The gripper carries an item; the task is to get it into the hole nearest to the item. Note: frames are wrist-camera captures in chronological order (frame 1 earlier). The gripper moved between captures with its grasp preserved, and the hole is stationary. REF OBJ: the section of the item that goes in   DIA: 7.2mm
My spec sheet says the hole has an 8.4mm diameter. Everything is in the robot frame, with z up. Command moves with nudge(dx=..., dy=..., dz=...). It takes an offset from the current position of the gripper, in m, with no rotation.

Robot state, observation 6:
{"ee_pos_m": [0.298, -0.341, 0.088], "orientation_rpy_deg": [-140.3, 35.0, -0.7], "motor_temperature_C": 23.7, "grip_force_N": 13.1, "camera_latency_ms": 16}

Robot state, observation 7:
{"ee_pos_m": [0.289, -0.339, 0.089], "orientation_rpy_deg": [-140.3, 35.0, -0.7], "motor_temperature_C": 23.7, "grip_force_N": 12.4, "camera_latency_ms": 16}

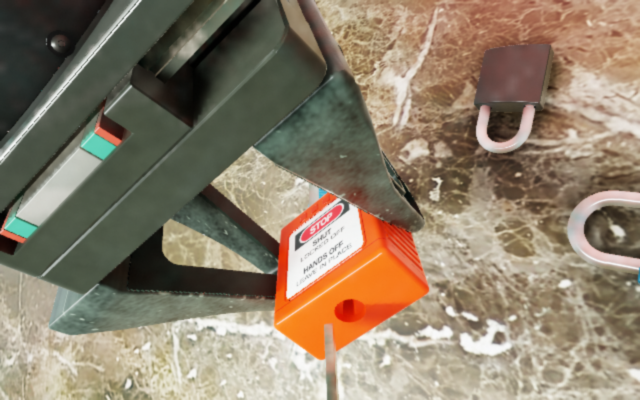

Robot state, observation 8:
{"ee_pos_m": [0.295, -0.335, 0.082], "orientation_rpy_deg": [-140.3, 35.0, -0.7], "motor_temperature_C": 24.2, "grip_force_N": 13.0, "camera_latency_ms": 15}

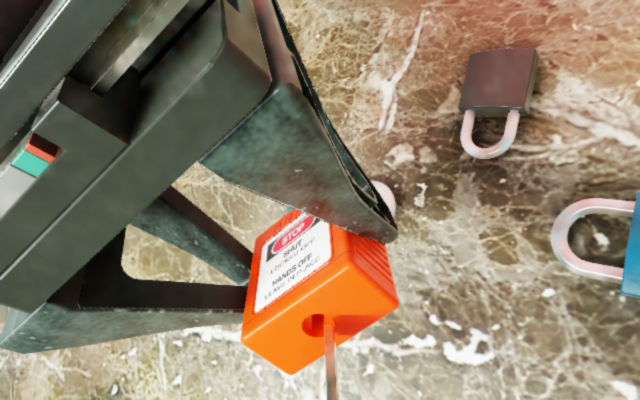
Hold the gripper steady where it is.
nudge(dx=0.000, dy=0.000, dz=0.000)
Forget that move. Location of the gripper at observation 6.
[0.298, -0.341, 0.088]
